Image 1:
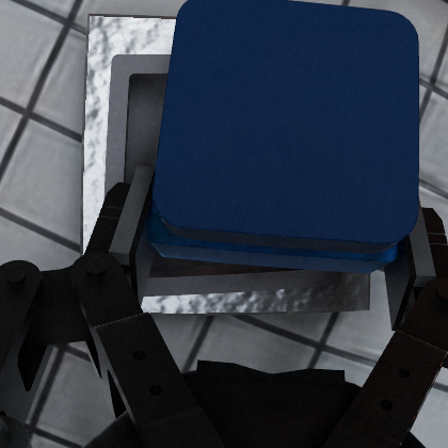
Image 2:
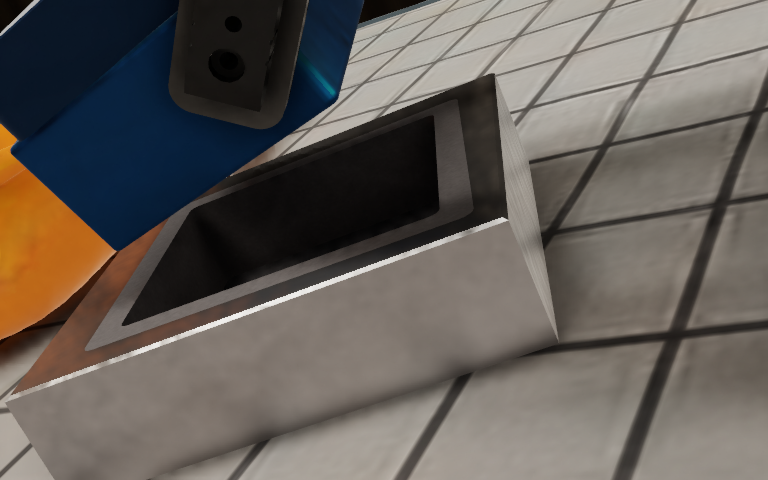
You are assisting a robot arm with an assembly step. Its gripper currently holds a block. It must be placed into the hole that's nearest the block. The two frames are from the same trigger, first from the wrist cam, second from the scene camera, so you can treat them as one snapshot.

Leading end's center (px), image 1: (279, 164)
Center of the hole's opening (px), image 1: (223, 175)
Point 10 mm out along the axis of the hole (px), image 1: (227, 175)
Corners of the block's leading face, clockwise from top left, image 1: (194, 53), (389, 80), (372, 284), (159, 256)
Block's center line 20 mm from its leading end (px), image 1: (284, 146)
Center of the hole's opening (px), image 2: (294, 210)
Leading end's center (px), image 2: (250, 114)
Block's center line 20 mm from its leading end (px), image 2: (190, 49)
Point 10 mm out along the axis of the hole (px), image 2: (275, 171)
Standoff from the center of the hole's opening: 21.0 mm
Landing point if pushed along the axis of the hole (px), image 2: (289, 192)
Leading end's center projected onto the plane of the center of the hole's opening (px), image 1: (267, 164)
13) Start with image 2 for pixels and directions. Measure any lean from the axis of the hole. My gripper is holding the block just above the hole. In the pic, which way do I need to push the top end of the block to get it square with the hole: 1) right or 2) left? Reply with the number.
1
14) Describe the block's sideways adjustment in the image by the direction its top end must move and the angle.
Right, 16.8°
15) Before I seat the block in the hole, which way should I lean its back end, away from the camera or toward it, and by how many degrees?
Away from the camera, by 2.7 degrees.
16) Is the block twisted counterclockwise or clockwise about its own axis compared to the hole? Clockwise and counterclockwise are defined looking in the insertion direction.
Clockwise
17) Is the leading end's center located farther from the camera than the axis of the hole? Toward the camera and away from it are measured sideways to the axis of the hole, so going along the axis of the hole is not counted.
Yes
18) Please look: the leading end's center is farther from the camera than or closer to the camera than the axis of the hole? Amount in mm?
15.6 mm farther
